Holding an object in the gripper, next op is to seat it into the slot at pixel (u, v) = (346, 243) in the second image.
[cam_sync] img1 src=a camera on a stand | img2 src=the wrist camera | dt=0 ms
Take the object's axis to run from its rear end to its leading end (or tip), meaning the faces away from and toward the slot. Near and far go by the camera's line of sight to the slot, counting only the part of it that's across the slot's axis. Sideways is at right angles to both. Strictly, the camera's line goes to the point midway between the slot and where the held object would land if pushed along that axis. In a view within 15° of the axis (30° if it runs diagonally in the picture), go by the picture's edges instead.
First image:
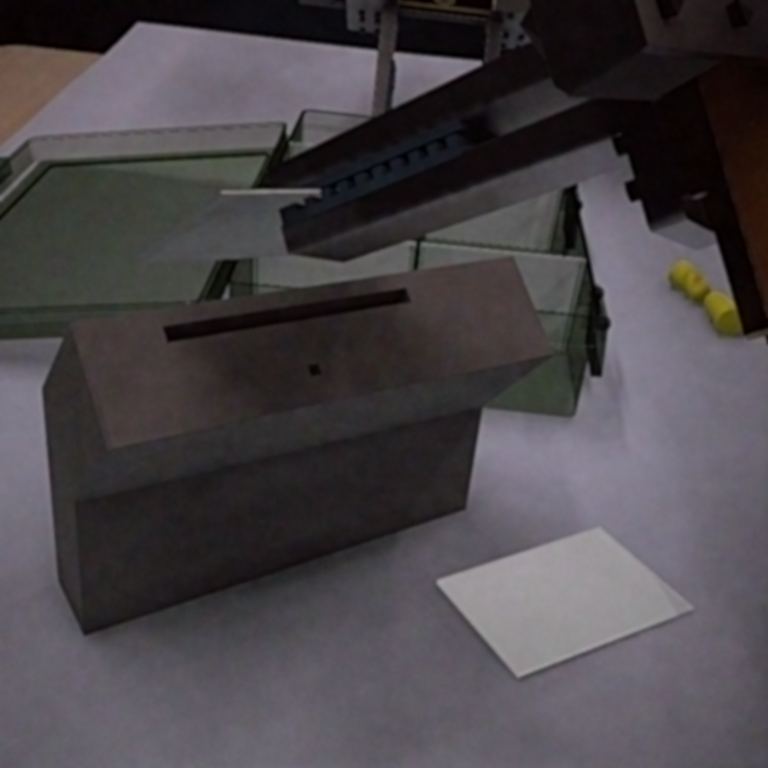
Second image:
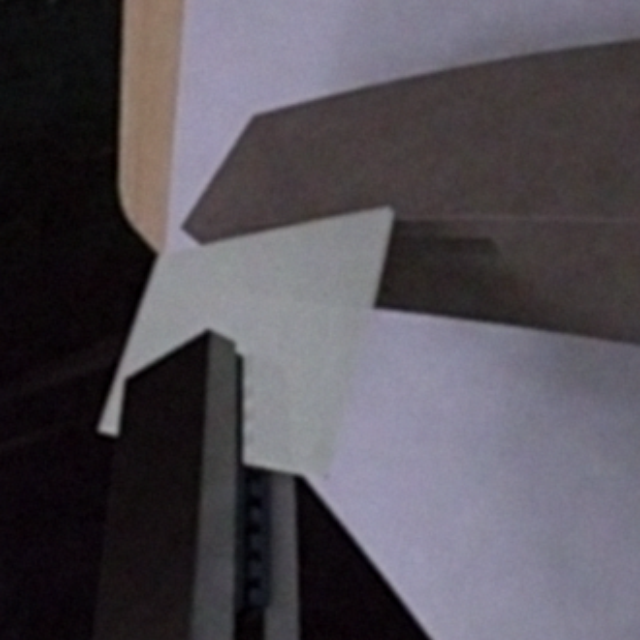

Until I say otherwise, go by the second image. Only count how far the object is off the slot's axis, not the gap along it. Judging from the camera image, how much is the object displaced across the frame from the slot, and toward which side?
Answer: 15.2 mm toward the left
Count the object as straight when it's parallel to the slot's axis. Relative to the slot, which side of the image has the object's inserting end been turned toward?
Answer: Left
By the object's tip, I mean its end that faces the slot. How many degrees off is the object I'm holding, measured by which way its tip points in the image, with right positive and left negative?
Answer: -13°
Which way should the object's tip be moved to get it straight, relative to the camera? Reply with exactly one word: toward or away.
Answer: toward
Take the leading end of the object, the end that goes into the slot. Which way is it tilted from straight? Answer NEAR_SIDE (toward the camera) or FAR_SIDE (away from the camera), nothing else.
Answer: FAR_SIDE
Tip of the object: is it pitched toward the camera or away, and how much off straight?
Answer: Away, 2°
